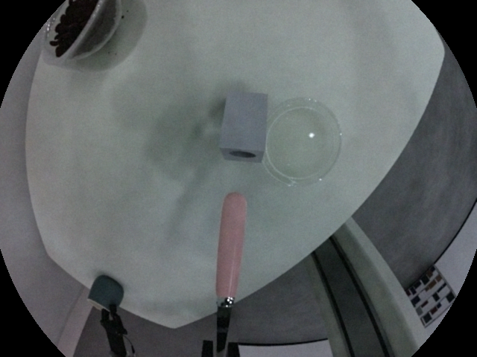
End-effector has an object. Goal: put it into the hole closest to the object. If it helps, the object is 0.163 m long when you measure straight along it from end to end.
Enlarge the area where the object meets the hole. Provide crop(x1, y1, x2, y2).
crop(150, 130, 340, 320)
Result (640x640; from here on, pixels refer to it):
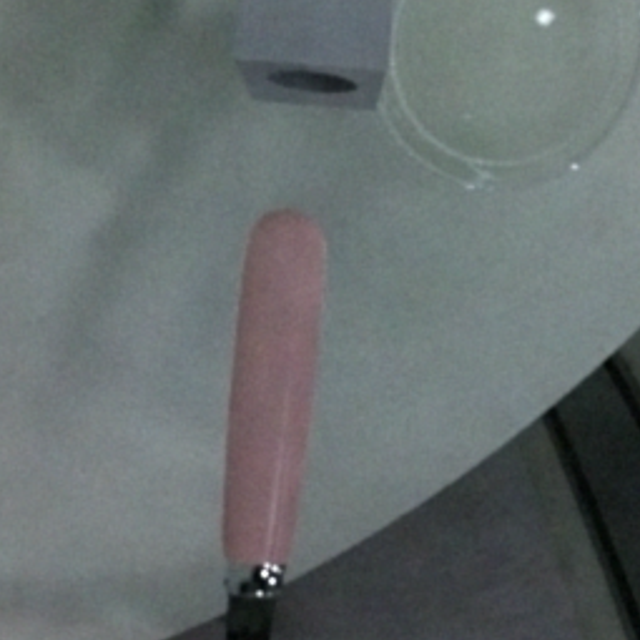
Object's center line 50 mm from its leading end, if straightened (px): [263, 470]
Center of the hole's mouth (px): [312, 82]
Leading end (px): [289, 210]
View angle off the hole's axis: 72 degrees

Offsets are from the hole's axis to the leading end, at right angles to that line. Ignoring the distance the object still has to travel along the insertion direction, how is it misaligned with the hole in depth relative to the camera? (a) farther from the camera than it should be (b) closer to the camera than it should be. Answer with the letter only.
a

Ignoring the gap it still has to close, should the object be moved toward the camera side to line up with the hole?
Yes

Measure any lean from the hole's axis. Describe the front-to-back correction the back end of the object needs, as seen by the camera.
Leaning away from the camera

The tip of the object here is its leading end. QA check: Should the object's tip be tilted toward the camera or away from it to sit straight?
The tip should be tilted 12° toward the camera.
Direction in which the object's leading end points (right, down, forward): [0.09, -0.92, 0.38]
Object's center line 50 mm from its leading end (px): [262, 484]
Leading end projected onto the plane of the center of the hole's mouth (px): [302, 90]
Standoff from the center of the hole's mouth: 23.1 mm
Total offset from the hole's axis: 6.0 mm
